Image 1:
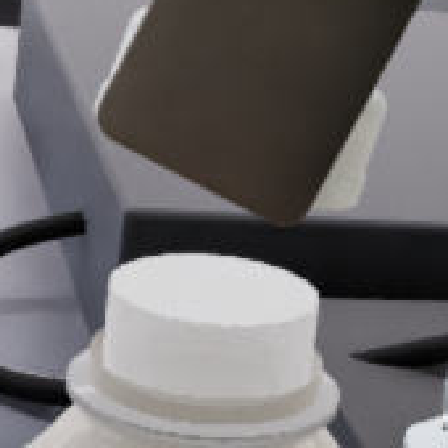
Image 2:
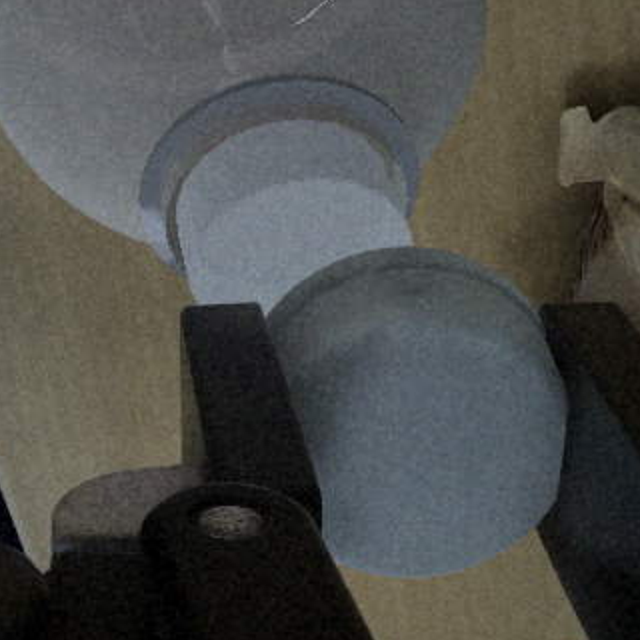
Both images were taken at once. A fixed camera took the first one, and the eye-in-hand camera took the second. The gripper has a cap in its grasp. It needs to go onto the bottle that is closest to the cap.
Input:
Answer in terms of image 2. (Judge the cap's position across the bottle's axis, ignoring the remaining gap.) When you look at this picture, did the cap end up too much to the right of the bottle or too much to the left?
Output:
right
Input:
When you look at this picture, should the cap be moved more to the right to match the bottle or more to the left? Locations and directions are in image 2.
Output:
left
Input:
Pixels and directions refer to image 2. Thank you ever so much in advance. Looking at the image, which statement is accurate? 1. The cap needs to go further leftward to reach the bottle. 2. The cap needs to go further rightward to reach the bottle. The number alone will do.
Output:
1
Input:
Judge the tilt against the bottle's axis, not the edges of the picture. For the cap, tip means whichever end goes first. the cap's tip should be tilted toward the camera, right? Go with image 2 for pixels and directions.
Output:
yes
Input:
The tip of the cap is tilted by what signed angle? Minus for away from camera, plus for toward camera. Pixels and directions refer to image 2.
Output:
-14°
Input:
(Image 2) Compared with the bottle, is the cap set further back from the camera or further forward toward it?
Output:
Further back
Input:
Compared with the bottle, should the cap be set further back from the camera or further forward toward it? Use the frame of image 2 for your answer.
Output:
Further forward
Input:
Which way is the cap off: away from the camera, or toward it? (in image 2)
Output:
away
